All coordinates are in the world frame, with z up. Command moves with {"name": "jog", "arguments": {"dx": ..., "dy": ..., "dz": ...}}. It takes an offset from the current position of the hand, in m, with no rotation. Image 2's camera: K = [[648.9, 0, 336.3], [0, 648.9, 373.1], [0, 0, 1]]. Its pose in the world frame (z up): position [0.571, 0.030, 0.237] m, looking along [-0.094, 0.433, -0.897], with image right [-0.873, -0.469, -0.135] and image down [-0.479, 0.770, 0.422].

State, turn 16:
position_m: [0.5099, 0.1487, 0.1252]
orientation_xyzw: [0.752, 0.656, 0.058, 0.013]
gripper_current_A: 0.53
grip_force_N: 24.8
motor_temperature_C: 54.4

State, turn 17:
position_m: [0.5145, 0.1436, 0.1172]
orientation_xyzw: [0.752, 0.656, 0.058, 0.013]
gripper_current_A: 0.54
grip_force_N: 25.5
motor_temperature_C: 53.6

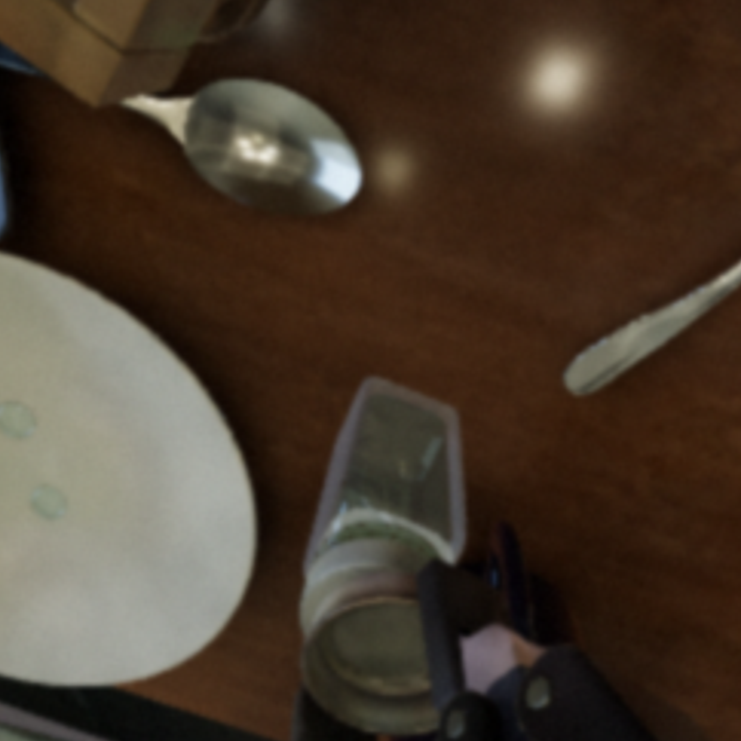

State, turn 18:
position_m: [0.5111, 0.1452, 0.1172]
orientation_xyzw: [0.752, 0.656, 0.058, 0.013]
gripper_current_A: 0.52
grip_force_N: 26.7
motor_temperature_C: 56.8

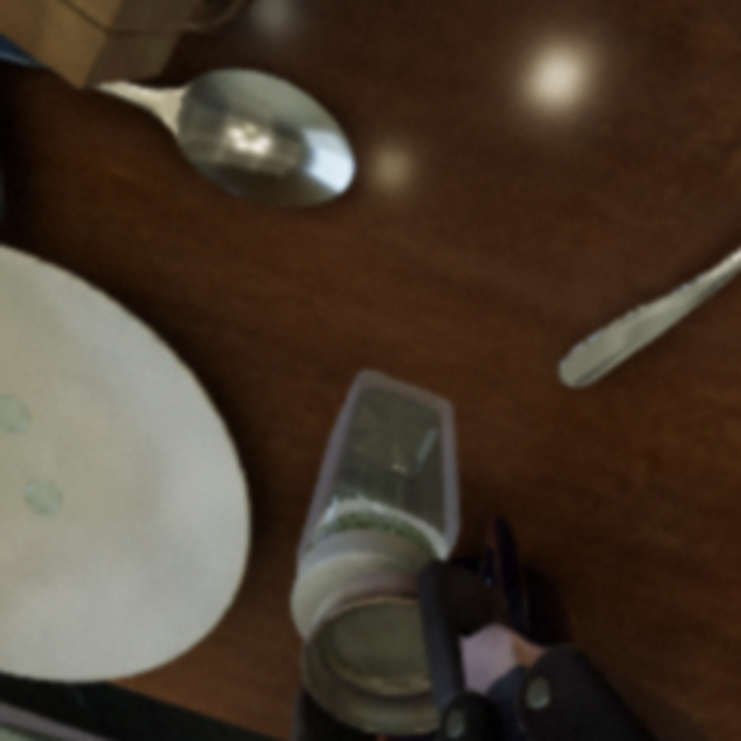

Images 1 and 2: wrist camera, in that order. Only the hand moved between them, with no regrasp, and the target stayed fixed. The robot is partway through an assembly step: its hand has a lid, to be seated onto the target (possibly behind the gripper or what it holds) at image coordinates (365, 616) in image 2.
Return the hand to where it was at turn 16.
{"name": "jog", "arguments": {"dx": -0.0012, "dy": 0.0035, "dz": 0.0080}}
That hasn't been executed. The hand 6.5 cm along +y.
{"name": "jog", "arguments": {"dx": 0.0000, "dy": 0.0650, "dz": 0.0000}}
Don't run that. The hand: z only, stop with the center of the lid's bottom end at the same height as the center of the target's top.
{"name": "jog", "arguments": {"dx": 0.0000, "dy": 0.0000, "dz": -0.0063}}
